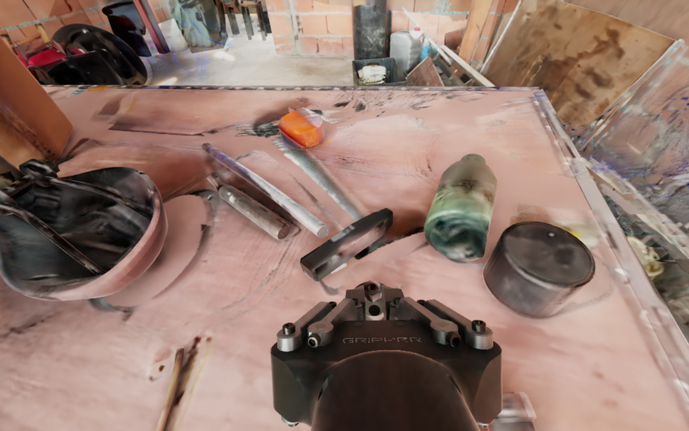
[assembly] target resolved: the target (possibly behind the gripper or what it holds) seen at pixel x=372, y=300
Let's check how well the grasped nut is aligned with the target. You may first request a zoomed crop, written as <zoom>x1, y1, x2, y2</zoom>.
<zoom>320, 250, 420, 350</zoom>
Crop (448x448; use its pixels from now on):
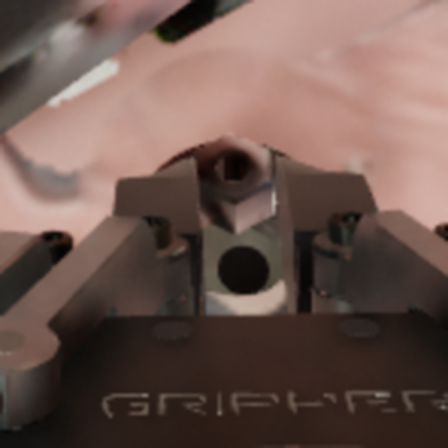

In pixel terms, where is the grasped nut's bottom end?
(232, 200)

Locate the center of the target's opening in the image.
(234, 228)

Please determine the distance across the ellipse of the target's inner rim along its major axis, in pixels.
141

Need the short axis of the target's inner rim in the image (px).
128

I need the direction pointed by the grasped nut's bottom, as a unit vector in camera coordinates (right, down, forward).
[0.07, 0.79, 0.60]

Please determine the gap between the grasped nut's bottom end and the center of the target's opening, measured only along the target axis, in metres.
0.0036

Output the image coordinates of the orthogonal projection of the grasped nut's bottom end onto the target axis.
(235, 218)

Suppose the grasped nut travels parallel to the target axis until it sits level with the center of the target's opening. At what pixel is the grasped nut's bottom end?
(232, 209)

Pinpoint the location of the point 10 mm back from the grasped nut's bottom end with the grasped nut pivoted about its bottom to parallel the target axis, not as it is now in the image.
(233, 172)

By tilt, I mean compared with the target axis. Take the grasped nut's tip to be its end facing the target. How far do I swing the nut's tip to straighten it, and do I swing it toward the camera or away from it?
8.9°, away from the camera

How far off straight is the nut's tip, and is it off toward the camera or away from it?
8.9°, toward the camera

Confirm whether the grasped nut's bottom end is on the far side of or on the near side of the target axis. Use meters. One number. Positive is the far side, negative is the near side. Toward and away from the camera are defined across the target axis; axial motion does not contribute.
0.0036

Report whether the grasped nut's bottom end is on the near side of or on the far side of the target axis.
Far side

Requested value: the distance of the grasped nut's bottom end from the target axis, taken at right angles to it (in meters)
0.0036
